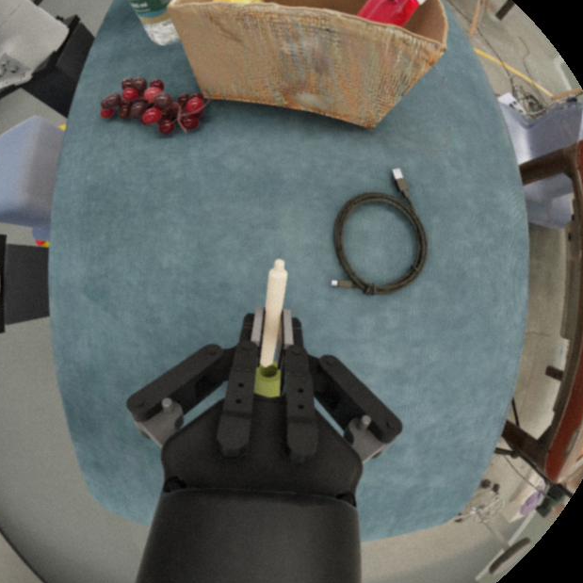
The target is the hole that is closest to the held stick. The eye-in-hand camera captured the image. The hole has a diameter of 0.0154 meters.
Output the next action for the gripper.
Swing the held stick's tail end 4° left and 7° away from the camera, pivoting on its leading end. Move the held stick 3 mm right and 3 mm away from the camera. Then push it straight in.
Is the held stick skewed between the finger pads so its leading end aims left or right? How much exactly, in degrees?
0°
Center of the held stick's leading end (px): [265, 365]
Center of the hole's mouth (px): [268, 370]
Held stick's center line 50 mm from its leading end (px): [271, 322]
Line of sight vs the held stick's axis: 37°
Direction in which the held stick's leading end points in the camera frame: [-0.03, 0.80, 0.60]
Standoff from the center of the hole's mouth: 10 mm
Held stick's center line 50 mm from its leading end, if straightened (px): [266, 316]
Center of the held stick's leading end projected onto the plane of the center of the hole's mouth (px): [265, 373]
